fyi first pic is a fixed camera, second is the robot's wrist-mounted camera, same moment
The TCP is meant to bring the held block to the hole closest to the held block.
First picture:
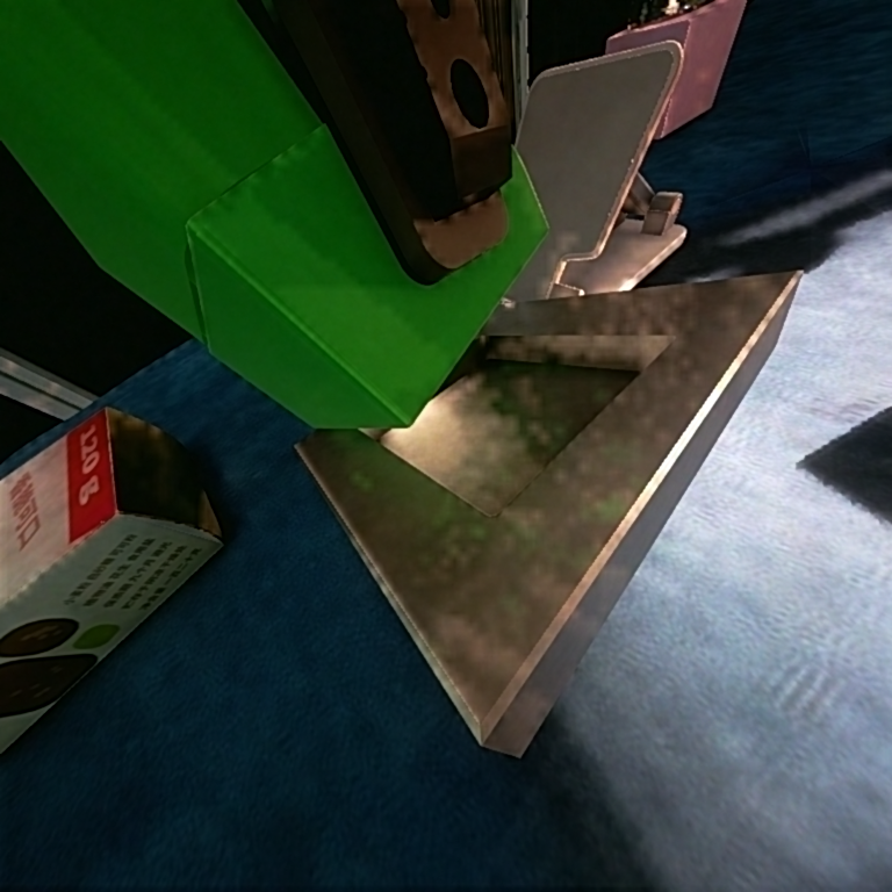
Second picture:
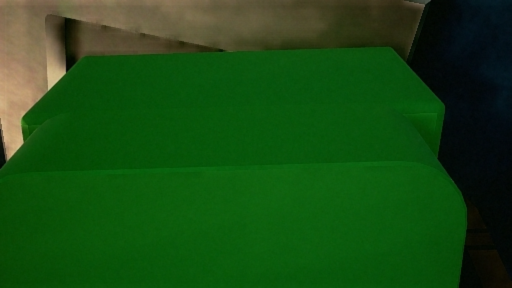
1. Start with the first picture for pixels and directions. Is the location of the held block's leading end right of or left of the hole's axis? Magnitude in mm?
left, 16 mm

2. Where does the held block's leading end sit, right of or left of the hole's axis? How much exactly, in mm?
left, 16 mm

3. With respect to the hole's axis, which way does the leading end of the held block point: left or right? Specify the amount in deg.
right, 17 degrees

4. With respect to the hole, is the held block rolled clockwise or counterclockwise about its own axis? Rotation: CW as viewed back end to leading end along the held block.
counterclockwise

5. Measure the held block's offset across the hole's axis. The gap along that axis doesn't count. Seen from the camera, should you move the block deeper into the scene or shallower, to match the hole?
Shallower

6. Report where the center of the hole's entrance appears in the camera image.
[484, 388]

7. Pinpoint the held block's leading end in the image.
[411, 349]

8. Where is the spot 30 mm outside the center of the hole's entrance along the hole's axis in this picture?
[448, 275]

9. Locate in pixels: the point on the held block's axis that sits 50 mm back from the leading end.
[246, 159]

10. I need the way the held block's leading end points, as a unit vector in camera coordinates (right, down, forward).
[0.61, 0.59, 0.53]

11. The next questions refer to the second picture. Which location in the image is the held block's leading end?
[235, 183]

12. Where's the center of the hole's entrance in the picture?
[171, 149]

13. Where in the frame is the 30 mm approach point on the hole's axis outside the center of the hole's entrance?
[132, 231]

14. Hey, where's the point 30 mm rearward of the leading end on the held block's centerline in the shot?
[232, 259]

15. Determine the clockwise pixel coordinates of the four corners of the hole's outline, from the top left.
[32, 10], [328, 70], [282, 260], [54, 209]

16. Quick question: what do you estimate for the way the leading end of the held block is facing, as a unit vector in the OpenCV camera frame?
[-0.01, -0.40, 0.92]

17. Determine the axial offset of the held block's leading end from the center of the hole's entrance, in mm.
15 mm

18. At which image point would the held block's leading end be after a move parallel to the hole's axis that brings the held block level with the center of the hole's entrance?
[247, 145]

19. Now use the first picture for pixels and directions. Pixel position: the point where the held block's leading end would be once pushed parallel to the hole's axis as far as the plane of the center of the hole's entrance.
[430, 391]

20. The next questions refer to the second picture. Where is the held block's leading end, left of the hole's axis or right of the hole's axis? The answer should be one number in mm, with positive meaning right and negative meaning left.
17
